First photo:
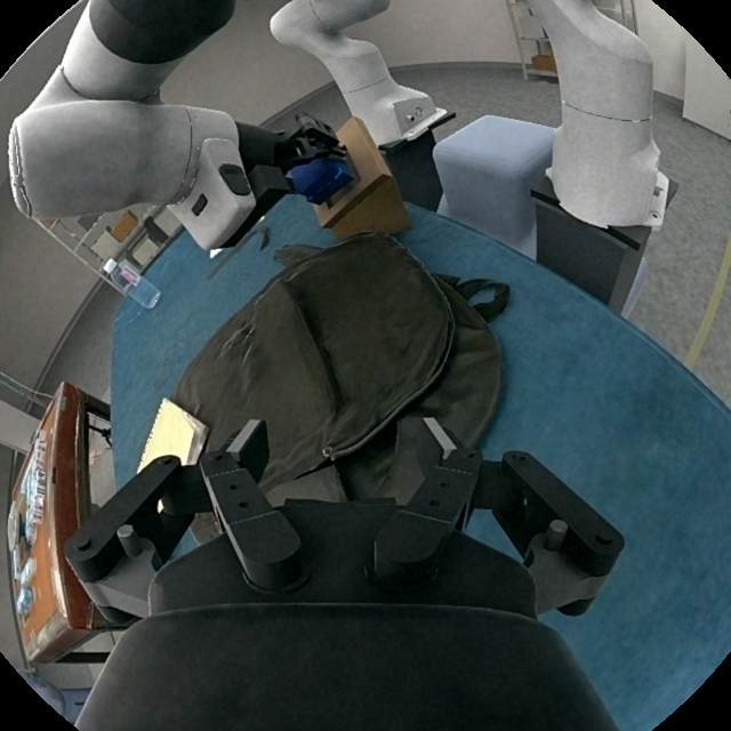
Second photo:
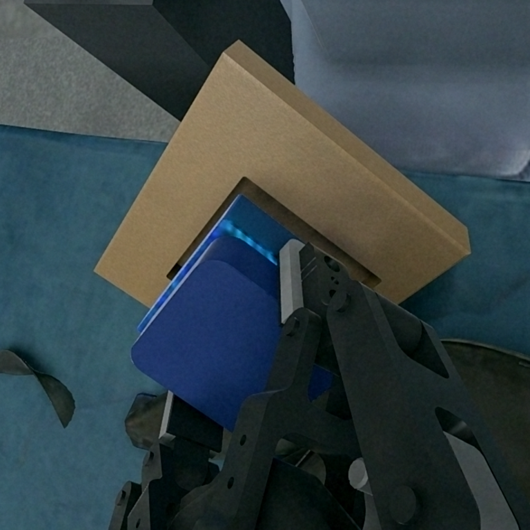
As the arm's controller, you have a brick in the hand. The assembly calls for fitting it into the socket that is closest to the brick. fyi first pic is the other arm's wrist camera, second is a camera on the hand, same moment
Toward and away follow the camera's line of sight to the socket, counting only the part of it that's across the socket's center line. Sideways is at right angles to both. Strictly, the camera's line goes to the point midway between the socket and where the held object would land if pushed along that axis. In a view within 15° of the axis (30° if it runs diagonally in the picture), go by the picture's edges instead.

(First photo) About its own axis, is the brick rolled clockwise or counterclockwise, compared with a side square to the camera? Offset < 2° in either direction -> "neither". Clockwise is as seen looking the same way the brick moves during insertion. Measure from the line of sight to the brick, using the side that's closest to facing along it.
clockwise
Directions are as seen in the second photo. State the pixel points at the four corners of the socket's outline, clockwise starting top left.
[243, 175], [383, 280], [283, 357], [165, 276]
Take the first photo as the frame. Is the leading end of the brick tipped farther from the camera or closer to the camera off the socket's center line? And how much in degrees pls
farther, 3.7°
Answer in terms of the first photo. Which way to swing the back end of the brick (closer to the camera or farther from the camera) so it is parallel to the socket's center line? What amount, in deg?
farther, 3.7°
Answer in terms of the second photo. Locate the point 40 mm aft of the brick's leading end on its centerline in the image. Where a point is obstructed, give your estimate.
[234, 359]
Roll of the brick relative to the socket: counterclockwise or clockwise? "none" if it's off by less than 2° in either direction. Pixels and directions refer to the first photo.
none
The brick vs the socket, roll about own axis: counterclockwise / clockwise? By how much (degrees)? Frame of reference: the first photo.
counterclockwise, 0.1°
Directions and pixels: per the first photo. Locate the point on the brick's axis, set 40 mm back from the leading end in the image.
[308, 166]
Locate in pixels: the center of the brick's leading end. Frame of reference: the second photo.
[259, 295]
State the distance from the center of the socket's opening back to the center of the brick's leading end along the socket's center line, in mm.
11 mm
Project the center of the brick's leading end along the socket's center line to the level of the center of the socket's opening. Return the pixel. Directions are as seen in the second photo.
[266, 278]
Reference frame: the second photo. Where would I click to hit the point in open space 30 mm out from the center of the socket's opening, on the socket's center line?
[246, 327]
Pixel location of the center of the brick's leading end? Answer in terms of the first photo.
[330, 175]
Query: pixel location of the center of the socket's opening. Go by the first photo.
[336, 176]
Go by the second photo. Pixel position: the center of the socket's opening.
[266, 278]
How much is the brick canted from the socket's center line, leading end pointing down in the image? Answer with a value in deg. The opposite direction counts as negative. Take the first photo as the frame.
7.8
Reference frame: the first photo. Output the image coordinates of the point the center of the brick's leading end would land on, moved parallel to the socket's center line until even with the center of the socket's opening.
[336, 176]
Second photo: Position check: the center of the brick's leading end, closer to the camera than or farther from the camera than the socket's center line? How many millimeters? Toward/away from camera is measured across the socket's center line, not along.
0 mm
